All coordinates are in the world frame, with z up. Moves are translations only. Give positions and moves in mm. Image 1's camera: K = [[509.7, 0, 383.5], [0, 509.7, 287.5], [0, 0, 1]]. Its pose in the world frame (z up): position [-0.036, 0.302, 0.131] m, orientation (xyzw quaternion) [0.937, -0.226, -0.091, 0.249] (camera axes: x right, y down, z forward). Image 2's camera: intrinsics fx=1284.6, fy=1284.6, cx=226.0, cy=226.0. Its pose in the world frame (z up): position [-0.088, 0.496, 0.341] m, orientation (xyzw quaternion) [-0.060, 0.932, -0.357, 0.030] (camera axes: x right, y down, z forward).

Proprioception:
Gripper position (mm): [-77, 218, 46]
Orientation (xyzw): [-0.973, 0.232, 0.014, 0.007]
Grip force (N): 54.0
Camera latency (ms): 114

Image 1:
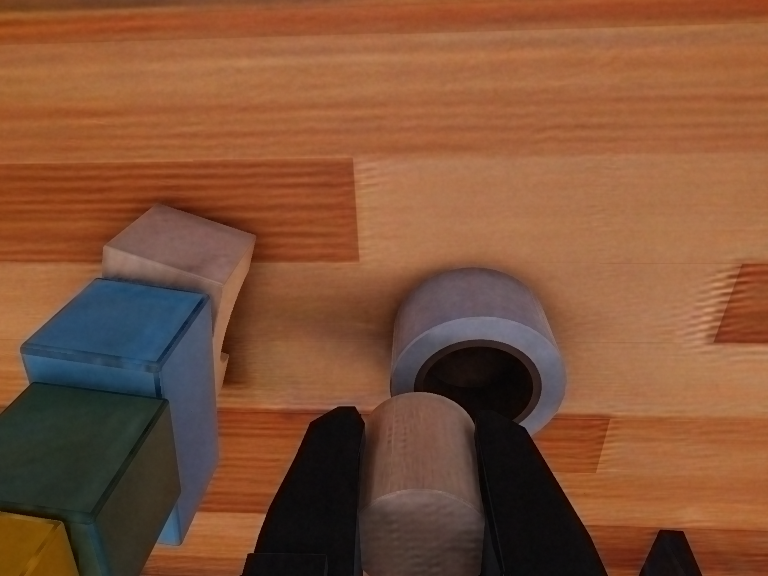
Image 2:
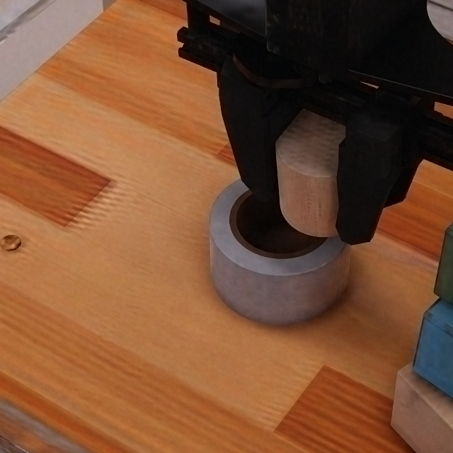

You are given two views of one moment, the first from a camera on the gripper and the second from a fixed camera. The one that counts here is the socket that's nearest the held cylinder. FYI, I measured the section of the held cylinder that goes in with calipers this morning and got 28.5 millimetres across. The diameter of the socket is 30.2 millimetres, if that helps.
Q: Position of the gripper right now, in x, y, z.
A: [-77, 218, 46]
